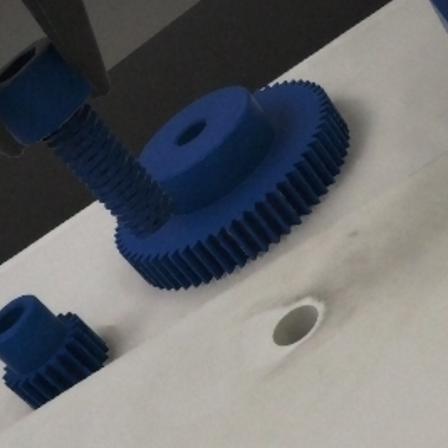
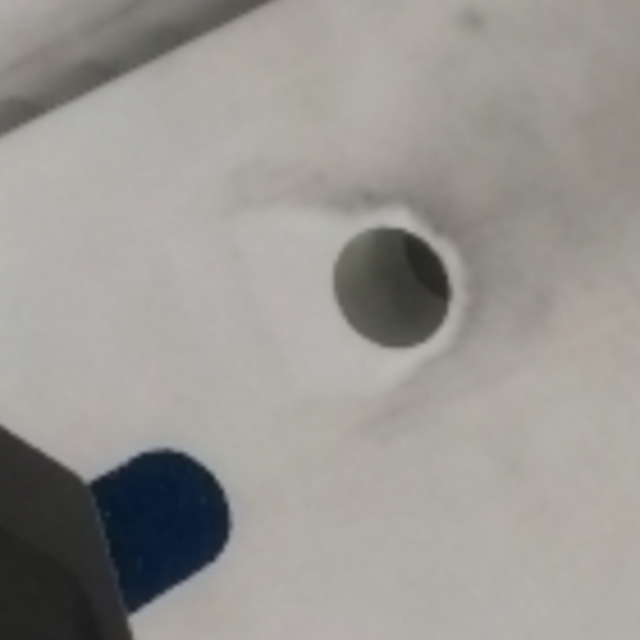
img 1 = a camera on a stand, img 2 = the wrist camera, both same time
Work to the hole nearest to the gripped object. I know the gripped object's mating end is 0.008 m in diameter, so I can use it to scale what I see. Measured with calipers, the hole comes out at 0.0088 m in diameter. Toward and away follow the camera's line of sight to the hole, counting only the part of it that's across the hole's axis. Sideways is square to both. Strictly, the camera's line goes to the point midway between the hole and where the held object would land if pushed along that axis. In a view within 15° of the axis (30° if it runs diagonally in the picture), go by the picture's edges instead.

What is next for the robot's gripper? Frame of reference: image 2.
Move the gripped object 1 mm right and 7 mm up in the image. Then slide it straight in.
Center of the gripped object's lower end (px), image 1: (154, 219)
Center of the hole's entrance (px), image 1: (294, 324)
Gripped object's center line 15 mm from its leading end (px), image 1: (83, 142)
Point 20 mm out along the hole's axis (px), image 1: (225, 241)
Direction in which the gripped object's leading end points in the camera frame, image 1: [0.54, 0.63, 0.55]
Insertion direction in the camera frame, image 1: [0.52, 0.63, 0.57]
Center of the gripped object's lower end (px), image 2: (175, 508)
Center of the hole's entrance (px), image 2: (390, 287)
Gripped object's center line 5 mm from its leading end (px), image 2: (137, 531)
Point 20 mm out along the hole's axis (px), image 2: (274, 357)
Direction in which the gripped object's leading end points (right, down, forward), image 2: [0.57, -0.14, 0.81]
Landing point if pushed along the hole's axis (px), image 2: (371, 378)
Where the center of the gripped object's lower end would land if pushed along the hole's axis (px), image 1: (276, 358)
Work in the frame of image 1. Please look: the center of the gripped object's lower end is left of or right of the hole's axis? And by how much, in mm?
Left, 6 mm
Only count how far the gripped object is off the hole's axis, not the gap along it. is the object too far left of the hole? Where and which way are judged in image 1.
yes
